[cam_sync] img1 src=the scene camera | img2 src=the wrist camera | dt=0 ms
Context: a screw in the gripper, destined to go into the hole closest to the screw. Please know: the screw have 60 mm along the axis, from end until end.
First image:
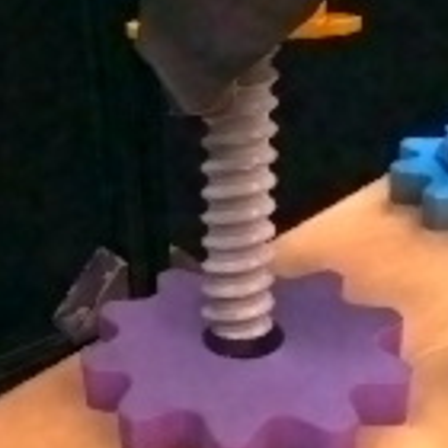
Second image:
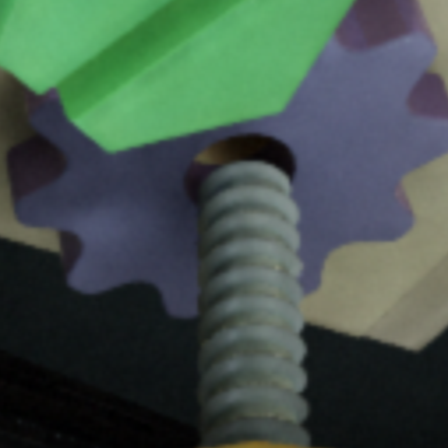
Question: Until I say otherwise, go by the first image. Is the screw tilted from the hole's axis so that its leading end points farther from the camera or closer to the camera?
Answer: closer
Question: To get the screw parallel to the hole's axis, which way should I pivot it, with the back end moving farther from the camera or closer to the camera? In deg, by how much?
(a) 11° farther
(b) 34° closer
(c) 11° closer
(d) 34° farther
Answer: c
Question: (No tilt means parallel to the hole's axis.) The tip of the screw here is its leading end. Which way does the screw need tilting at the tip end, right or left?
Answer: Right
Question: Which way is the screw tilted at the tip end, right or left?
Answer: Left
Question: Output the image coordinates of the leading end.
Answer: (239, 327)
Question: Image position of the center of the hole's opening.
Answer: (242, 335)
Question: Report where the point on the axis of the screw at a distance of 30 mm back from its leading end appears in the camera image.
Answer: (242, 145)
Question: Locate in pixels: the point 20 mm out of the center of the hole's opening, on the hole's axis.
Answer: (239, 227)
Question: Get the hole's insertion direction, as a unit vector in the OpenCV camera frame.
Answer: [0.10, 0.88, 0.46]
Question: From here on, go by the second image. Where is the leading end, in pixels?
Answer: (244, 189)
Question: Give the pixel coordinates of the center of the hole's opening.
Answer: (240, 176)
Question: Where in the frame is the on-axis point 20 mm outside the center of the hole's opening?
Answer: (276, 305)
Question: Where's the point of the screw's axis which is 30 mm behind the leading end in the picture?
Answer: (249, 394)
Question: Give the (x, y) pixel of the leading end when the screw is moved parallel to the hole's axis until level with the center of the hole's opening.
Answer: (241, 178)
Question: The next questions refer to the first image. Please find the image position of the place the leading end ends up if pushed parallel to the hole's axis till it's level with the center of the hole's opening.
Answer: (240, 336)
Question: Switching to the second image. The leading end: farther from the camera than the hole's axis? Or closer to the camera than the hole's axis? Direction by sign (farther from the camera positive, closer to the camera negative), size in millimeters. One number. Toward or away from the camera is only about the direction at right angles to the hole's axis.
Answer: +0.5
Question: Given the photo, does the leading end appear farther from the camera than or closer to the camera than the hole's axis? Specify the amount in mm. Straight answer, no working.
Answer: farther, 0.5 mm
